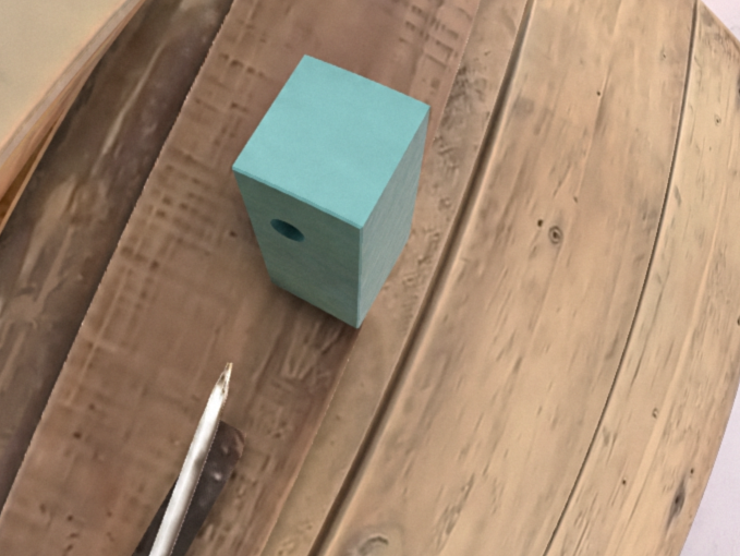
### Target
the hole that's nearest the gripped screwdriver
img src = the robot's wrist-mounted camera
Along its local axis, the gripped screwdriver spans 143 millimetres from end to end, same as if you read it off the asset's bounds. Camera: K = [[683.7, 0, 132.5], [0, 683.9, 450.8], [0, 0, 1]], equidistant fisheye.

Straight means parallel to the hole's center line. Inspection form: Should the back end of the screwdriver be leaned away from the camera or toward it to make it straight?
The back end should be leaned 3° away from the camera.
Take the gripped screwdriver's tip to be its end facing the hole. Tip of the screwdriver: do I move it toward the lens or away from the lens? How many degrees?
Toward the lens, 3°
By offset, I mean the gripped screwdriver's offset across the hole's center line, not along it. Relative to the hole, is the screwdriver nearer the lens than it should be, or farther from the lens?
Nearer
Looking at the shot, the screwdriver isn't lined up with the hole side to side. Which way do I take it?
Left
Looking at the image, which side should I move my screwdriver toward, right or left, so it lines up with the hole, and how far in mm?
Left, 4.4 mm
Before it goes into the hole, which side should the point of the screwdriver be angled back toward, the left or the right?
It should be angled back toward the right.
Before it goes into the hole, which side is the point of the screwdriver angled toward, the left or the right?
It's angled toward the left.
